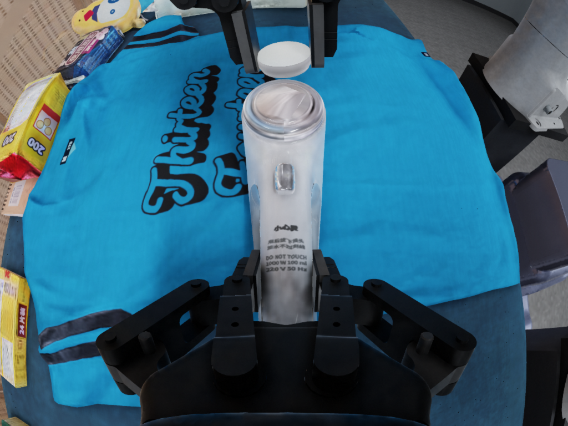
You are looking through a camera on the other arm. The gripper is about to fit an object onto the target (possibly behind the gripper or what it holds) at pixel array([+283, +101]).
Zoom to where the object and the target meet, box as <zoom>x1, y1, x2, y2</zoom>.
<zoom>180, 0, 330, 150</zoom>
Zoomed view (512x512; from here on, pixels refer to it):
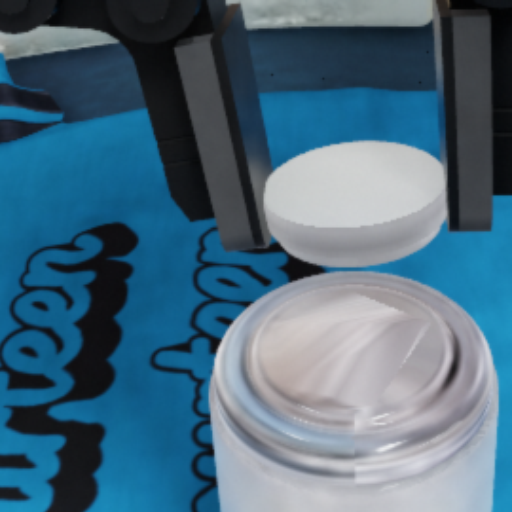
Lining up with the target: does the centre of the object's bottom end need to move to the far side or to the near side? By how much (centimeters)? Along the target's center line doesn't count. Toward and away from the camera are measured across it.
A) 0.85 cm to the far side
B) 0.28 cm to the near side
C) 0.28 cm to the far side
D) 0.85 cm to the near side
C
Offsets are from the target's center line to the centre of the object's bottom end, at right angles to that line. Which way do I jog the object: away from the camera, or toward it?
away
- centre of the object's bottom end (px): [359, 222]
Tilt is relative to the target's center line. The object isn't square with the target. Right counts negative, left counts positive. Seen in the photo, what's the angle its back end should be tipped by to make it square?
-5°
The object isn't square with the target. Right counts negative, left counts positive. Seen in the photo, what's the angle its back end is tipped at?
5°
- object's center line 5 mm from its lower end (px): [356, 197]
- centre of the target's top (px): [353, 345]
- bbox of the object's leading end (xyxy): [277, 183, 442, 267]
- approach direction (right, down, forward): [0.01, 0.36, 0.93]
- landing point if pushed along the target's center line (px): [360, 355]
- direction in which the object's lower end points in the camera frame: [0.10, 0.43, 0.90]
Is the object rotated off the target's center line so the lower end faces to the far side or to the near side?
near side
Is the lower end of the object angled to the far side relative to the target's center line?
no
